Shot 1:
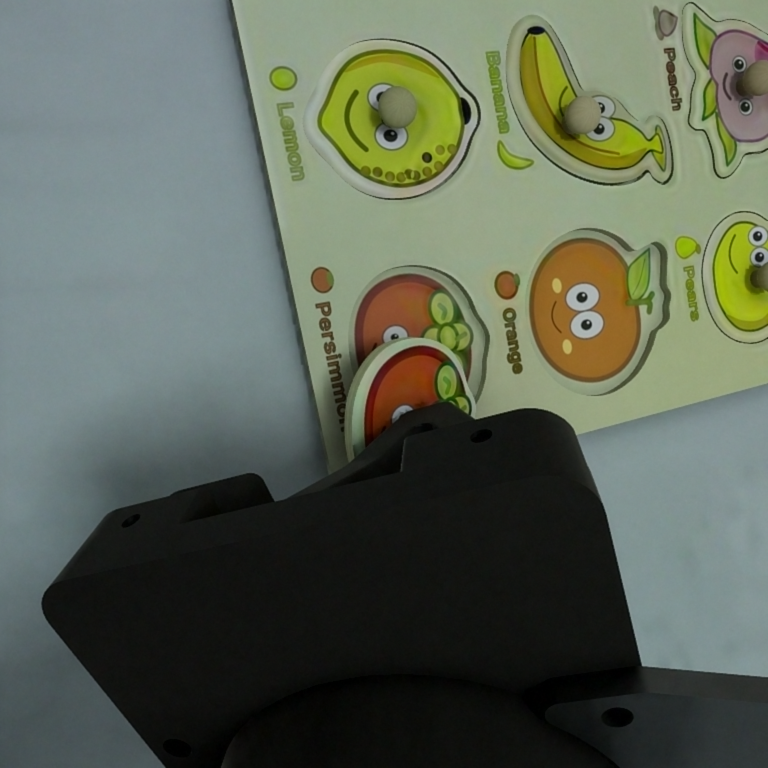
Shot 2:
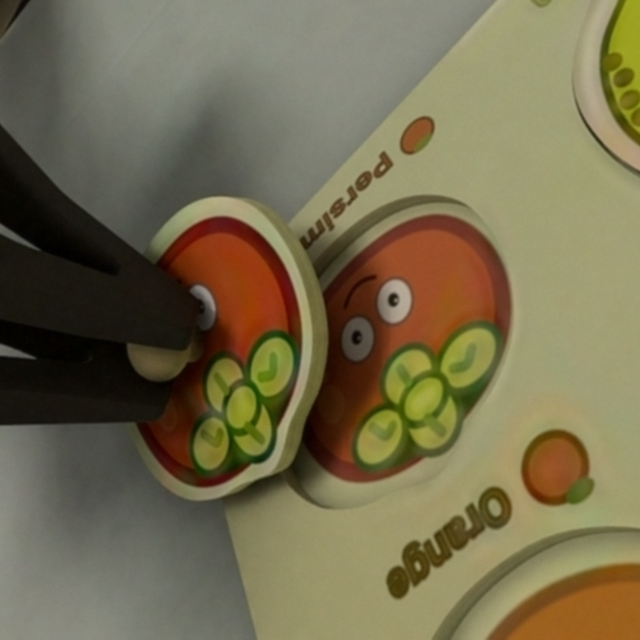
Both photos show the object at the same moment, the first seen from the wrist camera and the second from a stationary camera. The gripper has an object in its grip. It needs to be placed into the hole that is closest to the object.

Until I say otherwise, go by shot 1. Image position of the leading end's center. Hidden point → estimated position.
[410, 424]
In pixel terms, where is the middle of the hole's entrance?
[419, 349]
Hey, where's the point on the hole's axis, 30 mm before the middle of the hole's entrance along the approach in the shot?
[454, 347]
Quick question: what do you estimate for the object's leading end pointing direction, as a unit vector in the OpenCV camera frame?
[-0.59, -0.13, 0.79]
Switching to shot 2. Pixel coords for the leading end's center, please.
[218, 345]
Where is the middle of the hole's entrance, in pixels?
[372, 341]
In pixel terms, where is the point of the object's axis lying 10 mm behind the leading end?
[175, 349]
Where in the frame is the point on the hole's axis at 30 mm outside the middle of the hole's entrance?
[239, 281]
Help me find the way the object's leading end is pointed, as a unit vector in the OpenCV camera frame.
[0.71, 0.10, 0.69]
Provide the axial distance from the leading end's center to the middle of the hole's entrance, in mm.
13.5
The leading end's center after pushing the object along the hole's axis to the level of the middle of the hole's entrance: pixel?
[272, 366]
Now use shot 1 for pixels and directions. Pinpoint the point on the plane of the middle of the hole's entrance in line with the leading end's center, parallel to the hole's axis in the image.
[397, 419]
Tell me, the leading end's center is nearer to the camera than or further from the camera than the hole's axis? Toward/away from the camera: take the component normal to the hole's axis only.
nearer
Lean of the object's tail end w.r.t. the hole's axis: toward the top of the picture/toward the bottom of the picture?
down
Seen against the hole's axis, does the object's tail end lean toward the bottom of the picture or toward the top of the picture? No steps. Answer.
down
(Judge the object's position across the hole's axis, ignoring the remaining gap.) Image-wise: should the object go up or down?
Up
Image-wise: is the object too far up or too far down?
Too far down
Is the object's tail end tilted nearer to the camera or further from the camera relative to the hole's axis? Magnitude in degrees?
21.5° further
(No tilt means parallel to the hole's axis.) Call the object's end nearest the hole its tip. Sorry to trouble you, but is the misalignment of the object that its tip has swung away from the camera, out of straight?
No
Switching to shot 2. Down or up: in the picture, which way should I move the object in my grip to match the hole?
up
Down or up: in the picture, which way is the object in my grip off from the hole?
down
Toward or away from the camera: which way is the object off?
Away from the camera
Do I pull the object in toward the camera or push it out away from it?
Pull it in toward the camera, 21.5 mm.
